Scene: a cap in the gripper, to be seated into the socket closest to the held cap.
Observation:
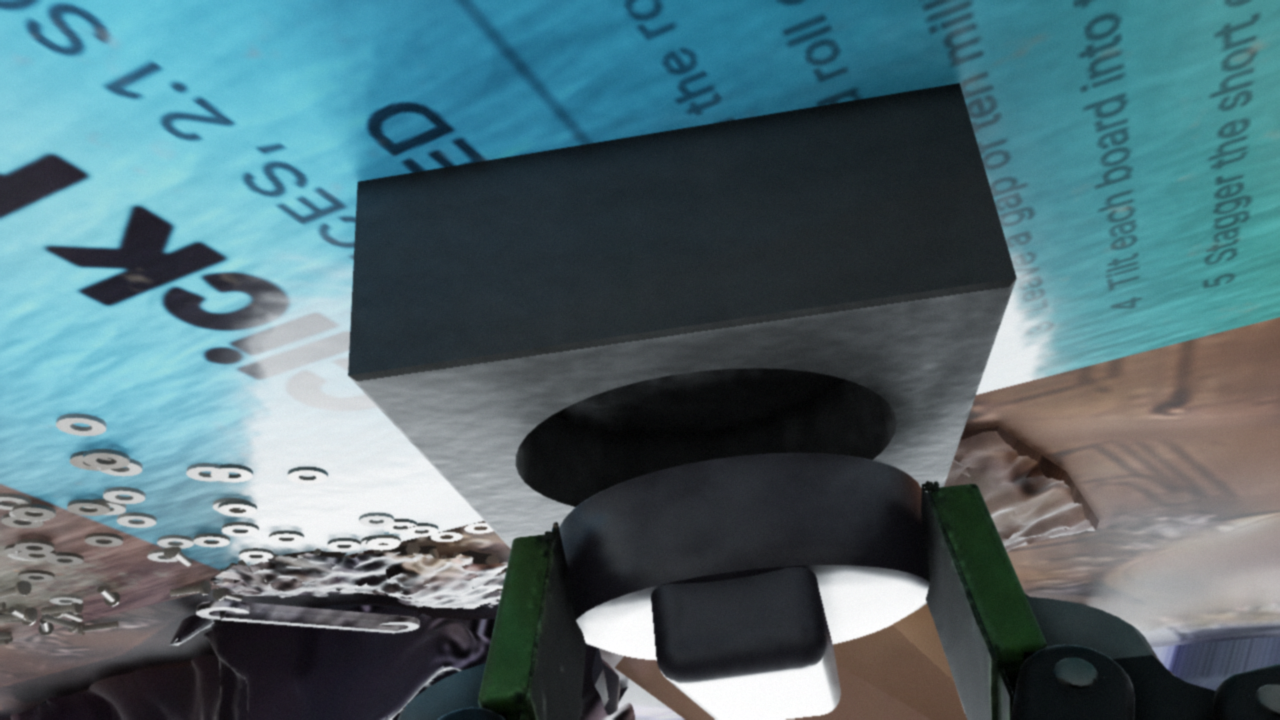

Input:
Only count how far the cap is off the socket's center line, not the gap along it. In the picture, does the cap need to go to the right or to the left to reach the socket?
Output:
It needs to go to the left.

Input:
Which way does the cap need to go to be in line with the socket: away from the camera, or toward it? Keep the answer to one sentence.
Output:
It needs to go toward the camera.
